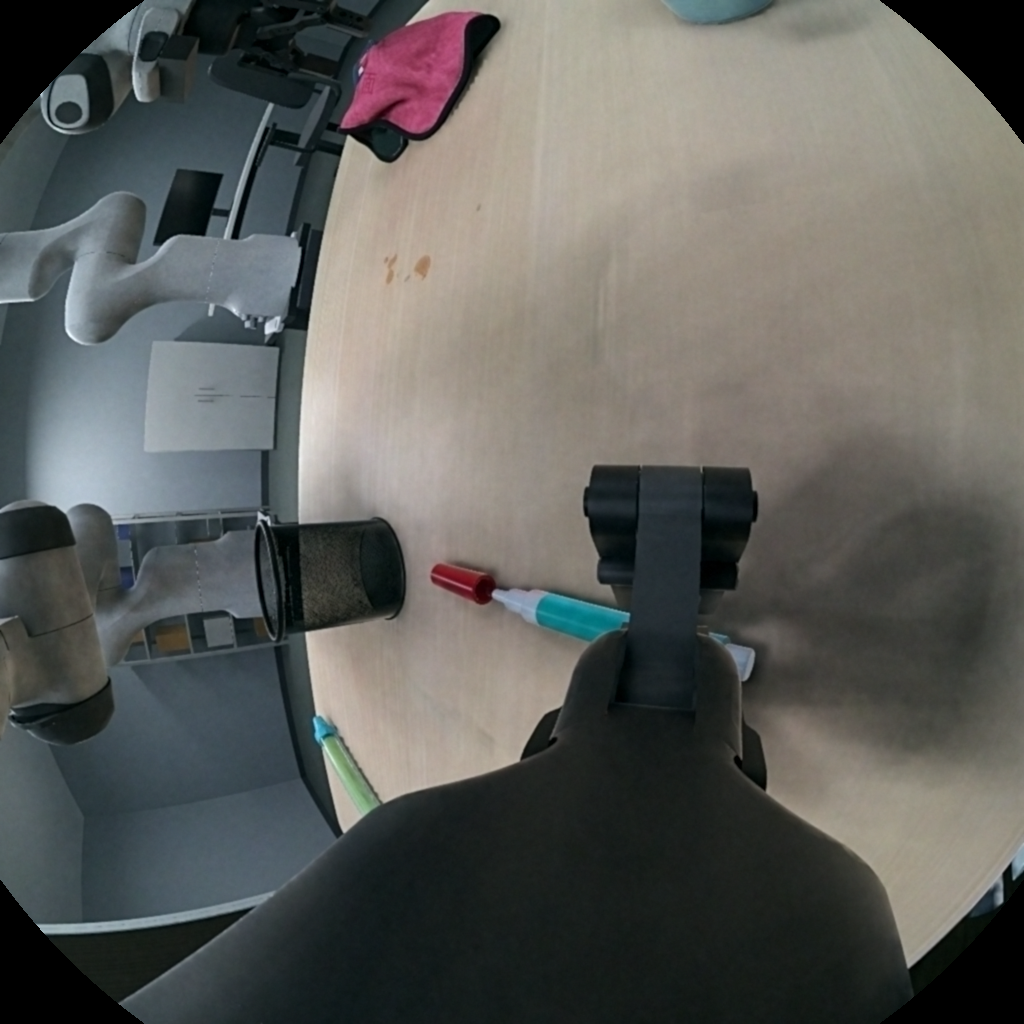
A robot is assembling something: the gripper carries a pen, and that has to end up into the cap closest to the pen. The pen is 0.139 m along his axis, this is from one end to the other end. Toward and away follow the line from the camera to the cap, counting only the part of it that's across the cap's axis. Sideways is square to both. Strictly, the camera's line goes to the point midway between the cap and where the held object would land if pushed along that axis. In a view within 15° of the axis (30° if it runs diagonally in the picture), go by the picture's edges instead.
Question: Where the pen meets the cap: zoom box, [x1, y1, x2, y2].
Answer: [440, 560, 540, 660]
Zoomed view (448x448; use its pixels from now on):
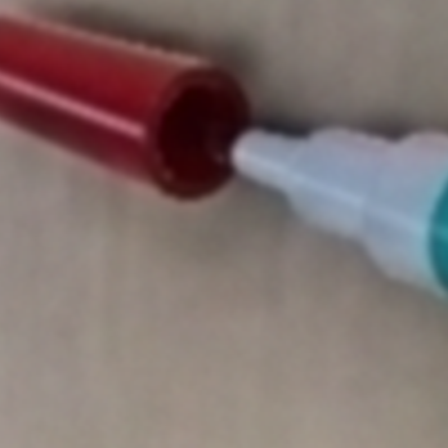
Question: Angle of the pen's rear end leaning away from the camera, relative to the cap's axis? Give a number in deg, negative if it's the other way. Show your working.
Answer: Leading end at (212, 139)
30 mm back along its center line: (388, 196)
If it were straight, that would be at (390, 198)
The difference has a component of 2.3 px towards the camera
At about 6.32 px/mm, that's 2.3 / 6.32 = 0.4 mm
Its rear end leans asin(0.4 / 30) = 1° that way, so its leading end points away from the camera
Answer: -1
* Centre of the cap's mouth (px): (200, 134)
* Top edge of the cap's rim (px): (217, 84)
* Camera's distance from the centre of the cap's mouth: 23.0 cm
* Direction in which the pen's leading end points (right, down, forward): [-0.67, -0.07, 0.74]
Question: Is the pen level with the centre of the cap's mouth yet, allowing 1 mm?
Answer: Yes
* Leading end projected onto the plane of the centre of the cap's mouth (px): (211, 139)
